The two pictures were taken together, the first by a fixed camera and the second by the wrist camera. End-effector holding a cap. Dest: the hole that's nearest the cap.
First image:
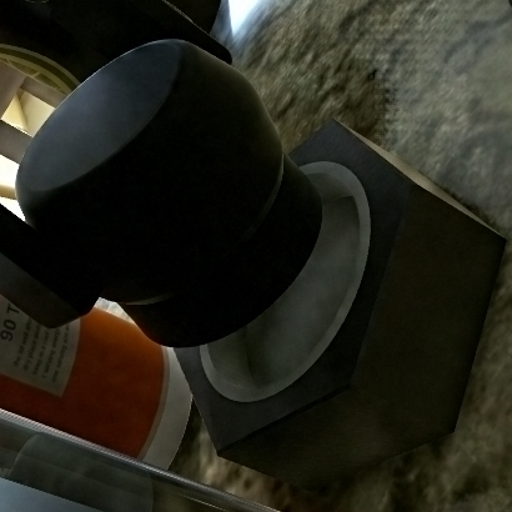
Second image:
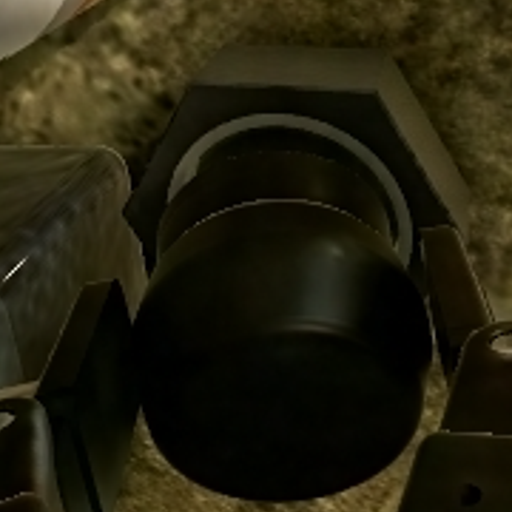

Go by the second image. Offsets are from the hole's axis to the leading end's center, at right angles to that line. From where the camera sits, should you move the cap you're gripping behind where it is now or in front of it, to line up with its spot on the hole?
Behind
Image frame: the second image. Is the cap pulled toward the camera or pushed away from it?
pulled
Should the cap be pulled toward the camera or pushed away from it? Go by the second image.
pushed
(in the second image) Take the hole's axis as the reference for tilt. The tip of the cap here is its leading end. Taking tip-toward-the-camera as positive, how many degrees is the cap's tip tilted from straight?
4 degrees
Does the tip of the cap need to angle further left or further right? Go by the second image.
Further right
